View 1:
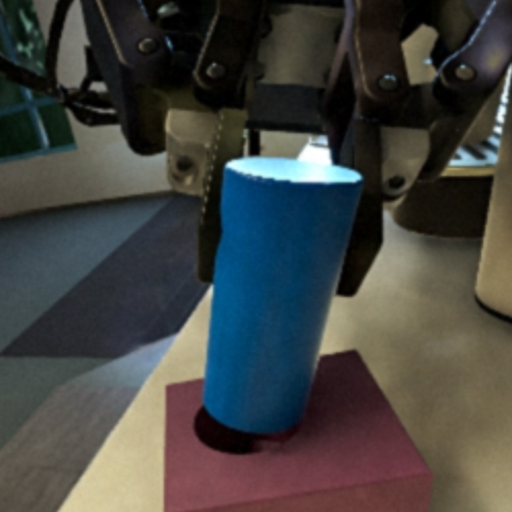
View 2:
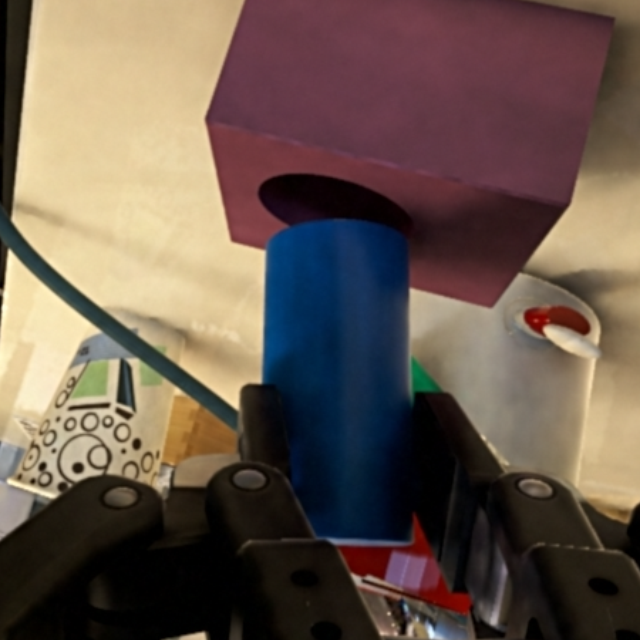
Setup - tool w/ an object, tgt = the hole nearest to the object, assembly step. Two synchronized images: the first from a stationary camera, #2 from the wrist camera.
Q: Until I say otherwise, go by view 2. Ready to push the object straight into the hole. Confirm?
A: Not yet. Tilt the object's rear end 15° left, pivoting on its leading end. Move the object 2.3 mm left and 2.0 mm towards the camera. Then slide it straight in.
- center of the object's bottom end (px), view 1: (253, 403)
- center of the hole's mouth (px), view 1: (247, 416)
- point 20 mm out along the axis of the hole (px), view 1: (238, 360)
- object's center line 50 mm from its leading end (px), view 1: (284, 221)
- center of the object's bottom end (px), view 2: (336, 246)
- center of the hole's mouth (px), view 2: (334, 213)
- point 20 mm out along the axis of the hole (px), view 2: (308, 301)
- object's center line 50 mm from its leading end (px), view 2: (335, 486)
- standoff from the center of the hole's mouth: 6.2 mm
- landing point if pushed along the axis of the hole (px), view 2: (344, 219)
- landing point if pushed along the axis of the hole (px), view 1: (255, 419)
